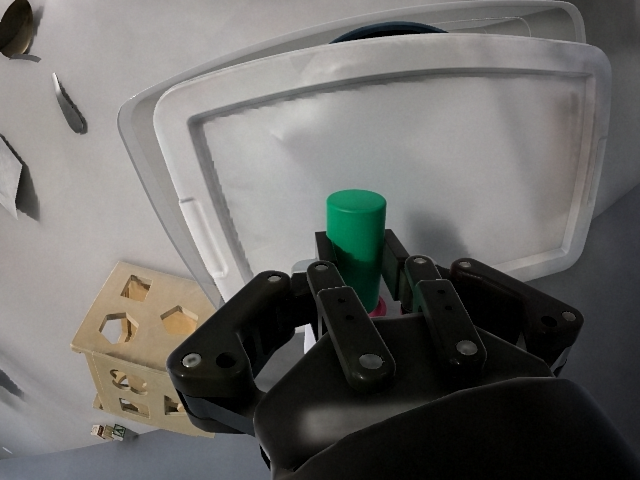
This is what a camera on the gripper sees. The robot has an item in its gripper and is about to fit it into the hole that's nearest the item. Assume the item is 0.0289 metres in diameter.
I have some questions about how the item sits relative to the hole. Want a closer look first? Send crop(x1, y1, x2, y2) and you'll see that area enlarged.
crop(230, 170, 440, 380)
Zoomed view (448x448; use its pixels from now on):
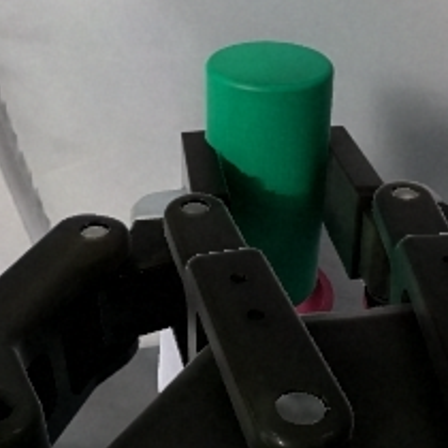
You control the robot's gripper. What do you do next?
Swing the item's tail end 6 degrees right and 3 degrees closer to the camera, pivoting on its leading end. Shift the item 2.2 mm right. Then push it straight in.
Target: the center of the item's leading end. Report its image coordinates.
(261, 280)
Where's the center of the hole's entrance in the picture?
(268, 288)
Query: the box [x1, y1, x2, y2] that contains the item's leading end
[207, 248, 316, 316]
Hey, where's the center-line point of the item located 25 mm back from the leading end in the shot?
(265, 200)
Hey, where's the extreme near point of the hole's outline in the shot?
(261, 328)
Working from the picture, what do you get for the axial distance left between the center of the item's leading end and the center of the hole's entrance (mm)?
2.8
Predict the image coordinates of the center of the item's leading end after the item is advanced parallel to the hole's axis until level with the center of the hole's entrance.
(260, 287)
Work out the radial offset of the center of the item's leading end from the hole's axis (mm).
2.2
